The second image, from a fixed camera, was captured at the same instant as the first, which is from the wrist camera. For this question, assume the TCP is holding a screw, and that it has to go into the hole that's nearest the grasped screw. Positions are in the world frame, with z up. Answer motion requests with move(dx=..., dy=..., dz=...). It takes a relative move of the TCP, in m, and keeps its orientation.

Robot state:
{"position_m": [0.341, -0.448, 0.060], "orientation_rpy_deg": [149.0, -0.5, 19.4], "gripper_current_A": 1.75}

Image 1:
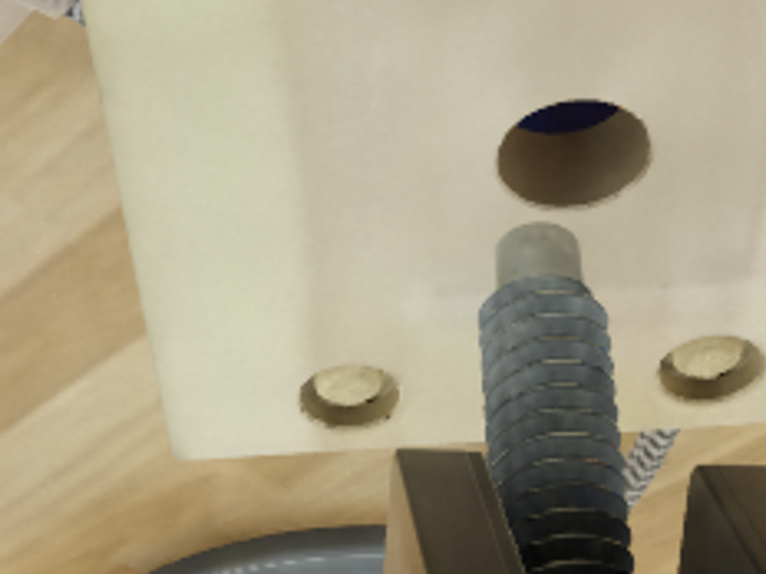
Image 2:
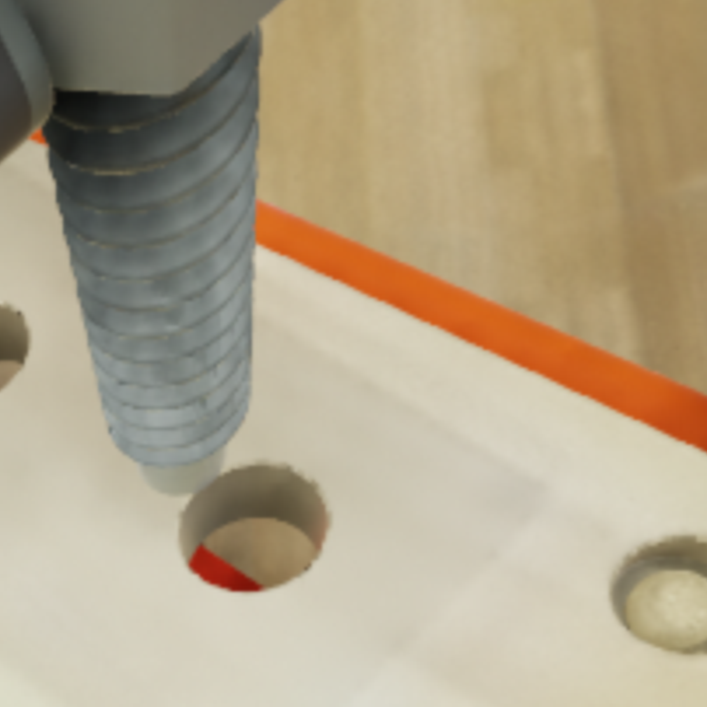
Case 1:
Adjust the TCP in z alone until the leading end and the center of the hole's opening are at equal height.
move(dx=0.000, dy=0.000, dz=-0.014)
